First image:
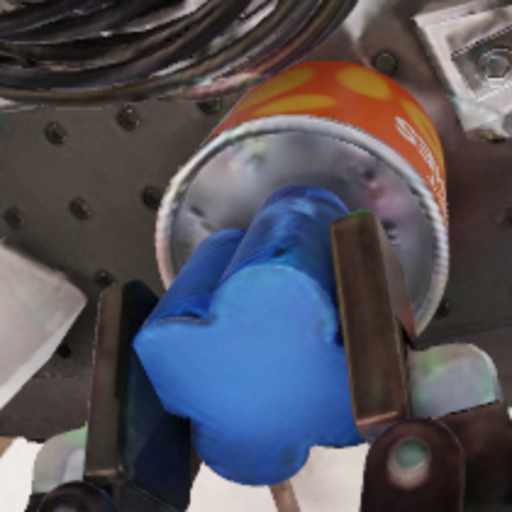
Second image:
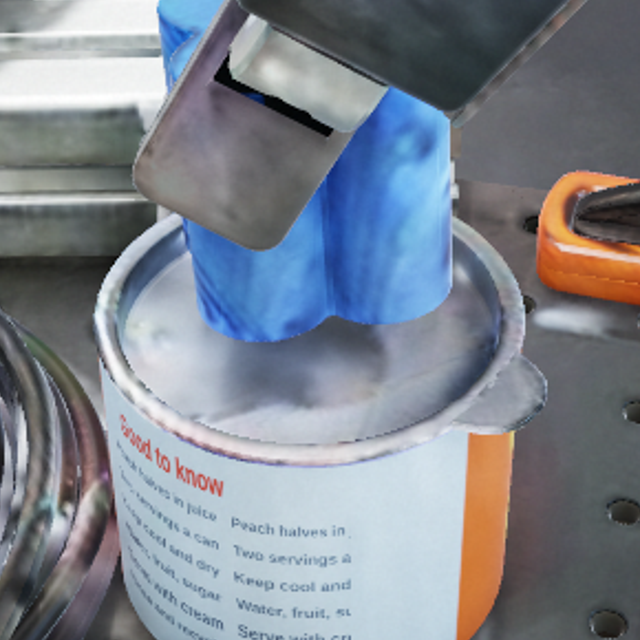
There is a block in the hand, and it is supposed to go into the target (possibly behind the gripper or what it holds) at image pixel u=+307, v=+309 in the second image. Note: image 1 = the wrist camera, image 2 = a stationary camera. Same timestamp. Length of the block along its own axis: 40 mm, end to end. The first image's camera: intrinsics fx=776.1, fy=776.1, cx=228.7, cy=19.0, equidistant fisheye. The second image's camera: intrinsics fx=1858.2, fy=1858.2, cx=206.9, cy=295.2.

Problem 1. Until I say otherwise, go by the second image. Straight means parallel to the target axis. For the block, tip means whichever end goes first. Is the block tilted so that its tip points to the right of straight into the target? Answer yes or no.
yes
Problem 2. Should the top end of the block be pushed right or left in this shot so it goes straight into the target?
Right.
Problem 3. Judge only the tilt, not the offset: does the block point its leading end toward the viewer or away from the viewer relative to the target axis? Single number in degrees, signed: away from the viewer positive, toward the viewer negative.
-3.2
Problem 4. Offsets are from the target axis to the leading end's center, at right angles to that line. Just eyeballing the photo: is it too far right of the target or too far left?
It's too far right.
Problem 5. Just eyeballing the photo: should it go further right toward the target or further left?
It should go further left.
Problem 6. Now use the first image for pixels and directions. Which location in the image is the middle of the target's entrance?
(298, 259)
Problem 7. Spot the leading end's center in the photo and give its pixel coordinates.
(294, 283)
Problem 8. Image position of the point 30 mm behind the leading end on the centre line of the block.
(270, 355)
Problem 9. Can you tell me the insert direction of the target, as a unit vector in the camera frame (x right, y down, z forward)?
[0.23, -0.17, 0.96]
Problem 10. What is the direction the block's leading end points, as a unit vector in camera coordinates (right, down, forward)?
[0.21, -0.09, 0.97]
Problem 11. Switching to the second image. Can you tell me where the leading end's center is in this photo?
(315, 259)
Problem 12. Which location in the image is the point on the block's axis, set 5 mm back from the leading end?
(312, 231)
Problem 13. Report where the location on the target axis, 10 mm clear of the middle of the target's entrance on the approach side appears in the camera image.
(307, 257)
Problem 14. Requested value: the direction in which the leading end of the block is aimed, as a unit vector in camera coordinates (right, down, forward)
[0.09, 0.80, 0.59]
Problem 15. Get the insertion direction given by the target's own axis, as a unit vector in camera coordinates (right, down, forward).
[0.03, 0.77, 0.64]
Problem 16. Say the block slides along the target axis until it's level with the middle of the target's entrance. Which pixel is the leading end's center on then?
(314, 308)
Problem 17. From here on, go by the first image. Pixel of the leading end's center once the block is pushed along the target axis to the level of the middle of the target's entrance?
(301, 262)
